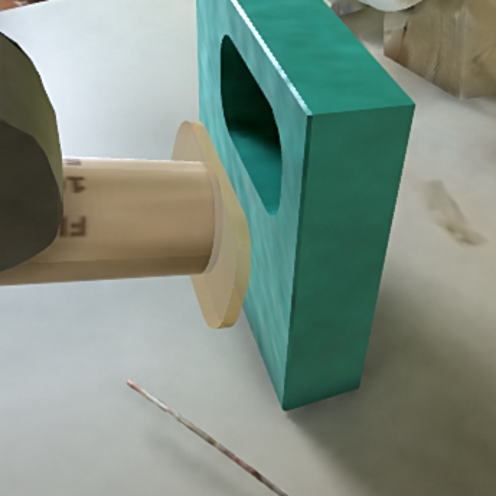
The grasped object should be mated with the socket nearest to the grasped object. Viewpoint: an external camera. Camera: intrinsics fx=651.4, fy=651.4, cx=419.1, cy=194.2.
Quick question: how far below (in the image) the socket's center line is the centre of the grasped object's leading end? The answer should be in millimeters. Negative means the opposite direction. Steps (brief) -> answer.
Leading end at [210, 218], socket at [247, 121]
Gap along the axis ≈ 12.7 mm
Pushed straight in, it lands at [285, 205]
Its miss has a component of 87.6 px down in the image
Scale that way ≈ 5.43 px/mm
Offset = 87.6 / 5.43 = 16.1 mm
Final answer: 16.1
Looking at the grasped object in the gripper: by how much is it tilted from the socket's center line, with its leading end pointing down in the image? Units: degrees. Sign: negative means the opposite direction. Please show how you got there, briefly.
Leading end at [210, 218]
10 mm back along its center line: [146, 218]
If it were straight, that would be at [146, 228]
The difference has a component of 10.6 px up in the image
At about 6.35 px/mm, that's 10.6 / 6.35 = 1.7 mm
Its back end leans asin(1.7 / 10) = 10° that way, so its leading end points down in the image
Final answer: 10
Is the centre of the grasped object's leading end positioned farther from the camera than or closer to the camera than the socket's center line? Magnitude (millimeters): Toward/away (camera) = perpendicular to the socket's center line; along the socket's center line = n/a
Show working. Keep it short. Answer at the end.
Leading end at [210, 218], socket at [247, 121]
Gap along the axis ≈ 12.7 mm
Pushed straight in, it lands at [285, 205]
Its miss has a component of 24.9 px closer to the camera
Scale that way ≈ 1.42 px/mm
Offset = 24.9 / 1.42 = 17.5 mm
Final answer: Closer, 17.5 mm
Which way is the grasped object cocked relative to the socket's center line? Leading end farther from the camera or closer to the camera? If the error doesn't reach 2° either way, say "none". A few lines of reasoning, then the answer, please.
If it were straight, the grasped object would be seen about 80° from end-on
It's seen about 73° from end-on
Its back end leans 80 - 73 = 7° closer to the camera, so its leading end points farther from the camera
Final answer: Farther
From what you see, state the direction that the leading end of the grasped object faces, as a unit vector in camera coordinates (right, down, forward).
[0.82, 0.01, 0.58]
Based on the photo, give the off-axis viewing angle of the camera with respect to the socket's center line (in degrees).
76°
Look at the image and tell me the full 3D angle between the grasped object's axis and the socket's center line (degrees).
12°
